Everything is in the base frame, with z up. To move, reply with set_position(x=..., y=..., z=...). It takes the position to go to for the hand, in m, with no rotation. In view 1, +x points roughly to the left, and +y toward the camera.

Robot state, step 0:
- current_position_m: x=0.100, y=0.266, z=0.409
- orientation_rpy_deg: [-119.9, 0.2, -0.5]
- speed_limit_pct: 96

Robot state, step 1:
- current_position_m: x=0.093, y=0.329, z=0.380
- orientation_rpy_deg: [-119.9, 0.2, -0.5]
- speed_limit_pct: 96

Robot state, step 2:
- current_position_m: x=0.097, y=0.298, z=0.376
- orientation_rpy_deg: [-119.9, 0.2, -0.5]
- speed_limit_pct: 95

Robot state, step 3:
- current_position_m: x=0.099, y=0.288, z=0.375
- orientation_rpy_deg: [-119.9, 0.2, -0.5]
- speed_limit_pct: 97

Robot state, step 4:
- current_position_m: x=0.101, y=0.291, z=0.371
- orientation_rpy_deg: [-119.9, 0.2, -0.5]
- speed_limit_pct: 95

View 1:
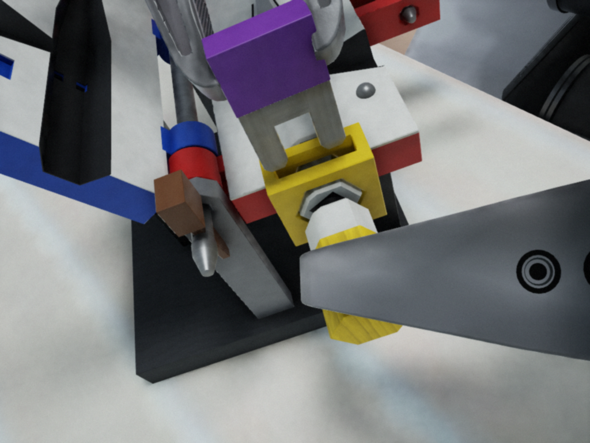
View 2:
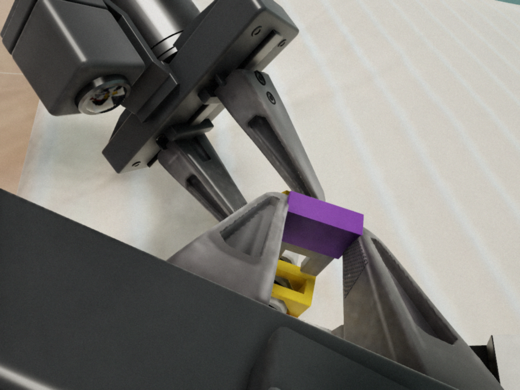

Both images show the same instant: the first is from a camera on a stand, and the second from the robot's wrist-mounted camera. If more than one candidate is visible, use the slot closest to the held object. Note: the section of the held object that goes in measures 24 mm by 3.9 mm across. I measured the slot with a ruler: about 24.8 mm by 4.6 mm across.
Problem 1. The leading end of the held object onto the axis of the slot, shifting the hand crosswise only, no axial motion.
set_position(x=0.099, y=0.288, z=0.371)

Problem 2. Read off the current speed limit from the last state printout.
95%

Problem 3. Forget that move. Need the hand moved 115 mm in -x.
set_position(x=-0.014, y=0.291, z=0.371)
